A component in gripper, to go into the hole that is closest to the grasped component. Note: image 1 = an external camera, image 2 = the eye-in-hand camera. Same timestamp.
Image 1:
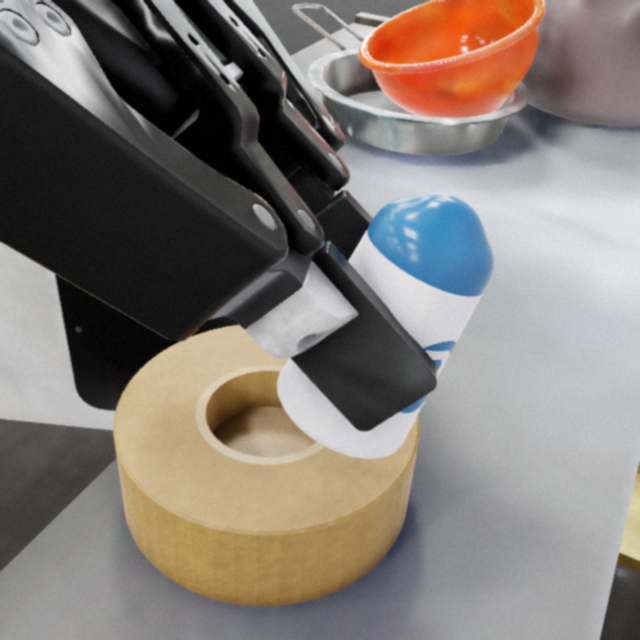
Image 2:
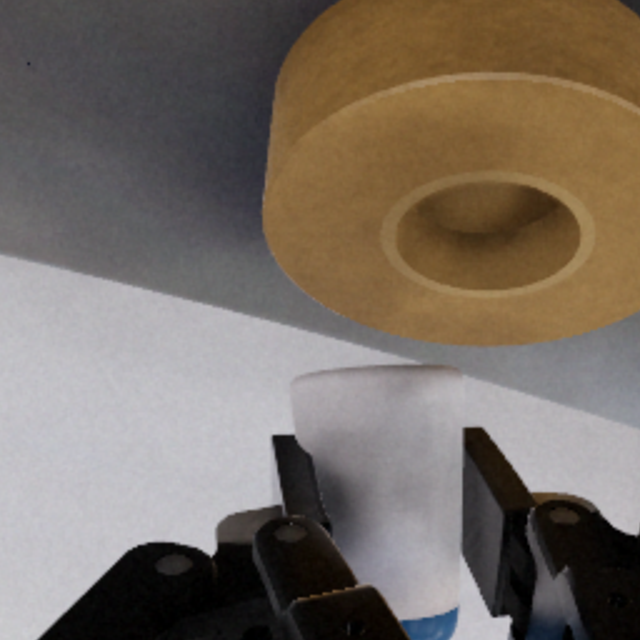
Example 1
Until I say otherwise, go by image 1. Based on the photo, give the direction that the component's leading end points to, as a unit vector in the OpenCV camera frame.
[-0.41, 0.79, 0.45]

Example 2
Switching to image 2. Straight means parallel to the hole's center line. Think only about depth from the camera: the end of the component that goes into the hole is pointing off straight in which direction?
Toward the camera

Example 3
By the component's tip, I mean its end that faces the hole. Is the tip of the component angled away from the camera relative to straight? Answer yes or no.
no

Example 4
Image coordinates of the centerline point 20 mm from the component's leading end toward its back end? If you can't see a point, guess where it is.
(381, 474)

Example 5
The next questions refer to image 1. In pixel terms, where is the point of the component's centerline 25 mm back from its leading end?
(383, 332)

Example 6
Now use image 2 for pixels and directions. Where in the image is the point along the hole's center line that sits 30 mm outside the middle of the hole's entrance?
(494, 385)

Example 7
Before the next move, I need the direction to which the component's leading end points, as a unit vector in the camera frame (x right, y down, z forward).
[-0.05, -1.00, 0.01]

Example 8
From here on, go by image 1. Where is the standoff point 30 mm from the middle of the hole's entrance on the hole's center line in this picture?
(270, 326)

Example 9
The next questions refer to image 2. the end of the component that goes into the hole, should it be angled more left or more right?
right

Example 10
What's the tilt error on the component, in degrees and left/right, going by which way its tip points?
5° left

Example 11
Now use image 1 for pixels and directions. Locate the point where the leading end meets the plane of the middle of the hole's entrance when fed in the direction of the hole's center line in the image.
(333, 467)

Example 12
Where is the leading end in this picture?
(338, 412)

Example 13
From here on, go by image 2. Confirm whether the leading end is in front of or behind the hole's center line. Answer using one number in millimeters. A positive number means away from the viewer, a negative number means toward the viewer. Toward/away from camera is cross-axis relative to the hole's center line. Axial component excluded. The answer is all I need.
16.6

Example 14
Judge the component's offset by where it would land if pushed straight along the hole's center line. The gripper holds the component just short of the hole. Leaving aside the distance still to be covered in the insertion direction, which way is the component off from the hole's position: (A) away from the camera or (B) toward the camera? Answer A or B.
A

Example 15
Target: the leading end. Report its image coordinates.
(375, 372)

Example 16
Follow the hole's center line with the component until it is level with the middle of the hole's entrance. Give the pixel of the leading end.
(378, 286)

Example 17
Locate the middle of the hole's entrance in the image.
(488, 241)

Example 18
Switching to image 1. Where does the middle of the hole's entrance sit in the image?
(268, 411)

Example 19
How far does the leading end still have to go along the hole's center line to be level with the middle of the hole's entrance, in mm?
19.7 mm
